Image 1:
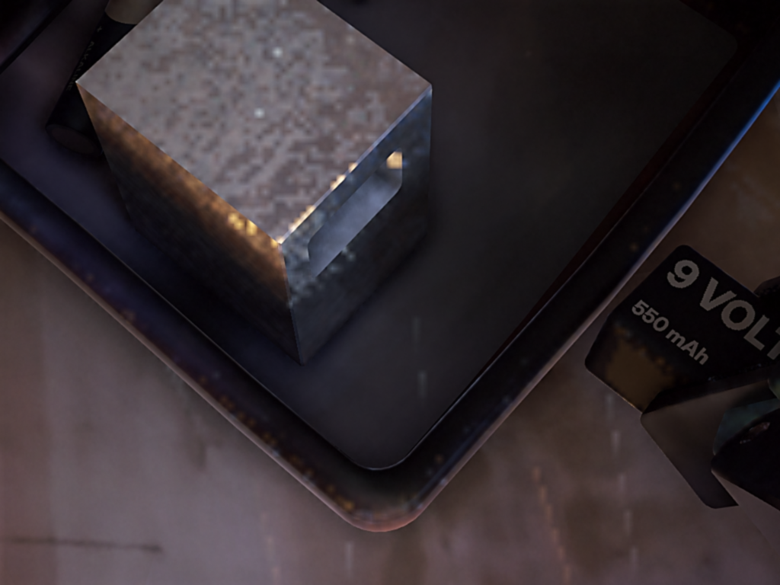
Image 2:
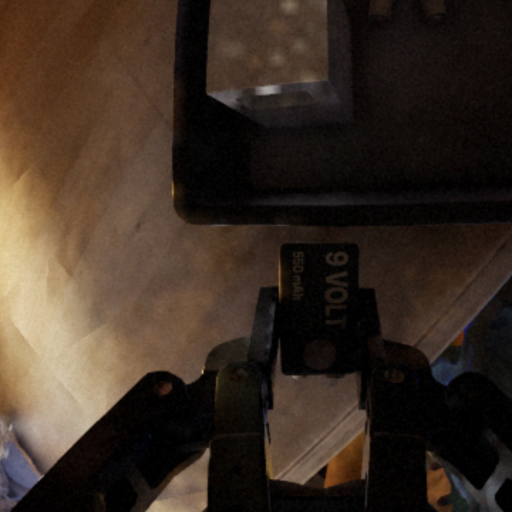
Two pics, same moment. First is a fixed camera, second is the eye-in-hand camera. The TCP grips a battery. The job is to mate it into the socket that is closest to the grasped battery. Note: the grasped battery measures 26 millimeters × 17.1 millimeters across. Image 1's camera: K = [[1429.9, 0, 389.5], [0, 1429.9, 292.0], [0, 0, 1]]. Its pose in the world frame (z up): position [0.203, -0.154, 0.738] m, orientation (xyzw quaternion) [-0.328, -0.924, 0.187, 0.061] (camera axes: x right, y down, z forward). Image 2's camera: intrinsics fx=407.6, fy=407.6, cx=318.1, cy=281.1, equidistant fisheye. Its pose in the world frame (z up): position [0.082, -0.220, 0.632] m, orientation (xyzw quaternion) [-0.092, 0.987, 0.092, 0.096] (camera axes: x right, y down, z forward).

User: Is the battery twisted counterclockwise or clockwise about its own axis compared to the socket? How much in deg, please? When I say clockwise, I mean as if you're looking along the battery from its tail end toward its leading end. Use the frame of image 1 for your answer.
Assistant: Clockwise, 17.7 degrees
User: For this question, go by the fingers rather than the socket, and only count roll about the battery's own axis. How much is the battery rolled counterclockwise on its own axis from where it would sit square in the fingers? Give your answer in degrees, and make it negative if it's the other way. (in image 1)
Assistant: -5.6
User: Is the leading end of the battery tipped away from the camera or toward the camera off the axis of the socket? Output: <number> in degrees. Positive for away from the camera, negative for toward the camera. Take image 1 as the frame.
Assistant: 1.4
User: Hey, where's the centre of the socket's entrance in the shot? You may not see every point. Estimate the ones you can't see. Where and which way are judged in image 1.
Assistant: x=356, y=213
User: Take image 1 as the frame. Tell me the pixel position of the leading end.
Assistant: x=631, y=302
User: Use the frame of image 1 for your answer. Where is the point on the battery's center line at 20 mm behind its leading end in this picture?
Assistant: x=720, y=370
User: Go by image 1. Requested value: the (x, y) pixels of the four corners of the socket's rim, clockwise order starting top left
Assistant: x=401, y=143, x=401, y=187, x=312, y=281, x=306, y=242
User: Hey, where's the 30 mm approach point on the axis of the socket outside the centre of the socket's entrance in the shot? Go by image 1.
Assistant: x=476, y=306
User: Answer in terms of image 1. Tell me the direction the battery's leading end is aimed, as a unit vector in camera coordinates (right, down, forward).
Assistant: [-0.75, -0.60, 0.28]
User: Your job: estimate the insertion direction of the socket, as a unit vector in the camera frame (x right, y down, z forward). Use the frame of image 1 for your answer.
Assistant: [-0.76, -0.60, 0.26]
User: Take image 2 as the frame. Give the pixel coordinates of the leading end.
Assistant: x=318, y=242
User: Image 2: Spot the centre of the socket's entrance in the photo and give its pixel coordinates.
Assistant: x=276, y=100
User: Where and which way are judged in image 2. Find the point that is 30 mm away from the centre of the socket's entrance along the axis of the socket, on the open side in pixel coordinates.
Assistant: x=277, y=179
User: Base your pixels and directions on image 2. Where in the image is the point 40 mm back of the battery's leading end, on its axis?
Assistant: x=317, y=354
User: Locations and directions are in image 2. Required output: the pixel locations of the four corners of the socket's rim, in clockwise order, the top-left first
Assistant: x=233, y=98, x=306, y=90, x=317, y=103, x=251, y=109
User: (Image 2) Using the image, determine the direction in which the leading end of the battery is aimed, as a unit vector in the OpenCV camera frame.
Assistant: [0.01, -0.99, -0.15]
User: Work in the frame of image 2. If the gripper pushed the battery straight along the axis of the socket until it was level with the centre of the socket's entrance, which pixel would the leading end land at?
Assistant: x=316, y=91
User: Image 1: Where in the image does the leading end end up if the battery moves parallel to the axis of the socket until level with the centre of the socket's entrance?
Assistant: x=411, y=138
